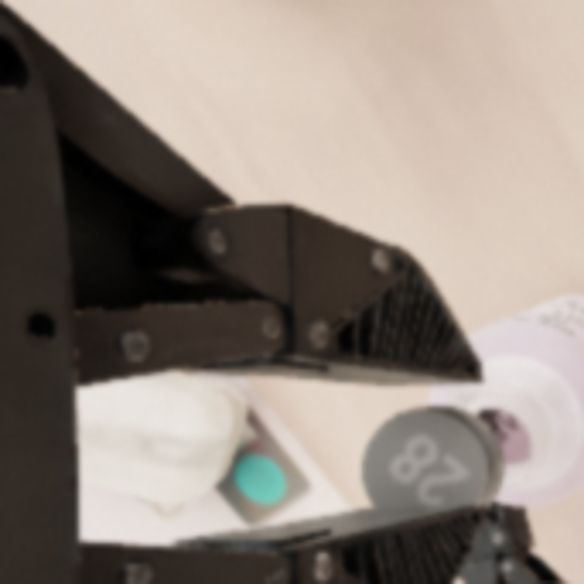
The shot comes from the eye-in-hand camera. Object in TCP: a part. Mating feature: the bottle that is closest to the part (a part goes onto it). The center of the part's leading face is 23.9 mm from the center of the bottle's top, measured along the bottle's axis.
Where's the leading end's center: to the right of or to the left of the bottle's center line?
left

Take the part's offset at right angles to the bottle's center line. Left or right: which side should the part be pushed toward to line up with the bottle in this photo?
right

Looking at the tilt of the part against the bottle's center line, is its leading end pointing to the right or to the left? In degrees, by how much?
4.6° left

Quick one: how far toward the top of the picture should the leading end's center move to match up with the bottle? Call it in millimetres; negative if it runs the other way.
-1

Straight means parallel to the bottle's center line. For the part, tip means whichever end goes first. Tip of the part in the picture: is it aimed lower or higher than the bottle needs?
lower

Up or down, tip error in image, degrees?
Down 13.5°
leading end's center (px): (443, 466)
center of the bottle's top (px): (493, 446)
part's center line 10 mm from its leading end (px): (433, 468)
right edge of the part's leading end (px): (505, 466)
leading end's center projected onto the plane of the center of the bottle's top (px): (470, 442)
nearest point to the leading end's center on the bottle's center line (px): (470, 470)
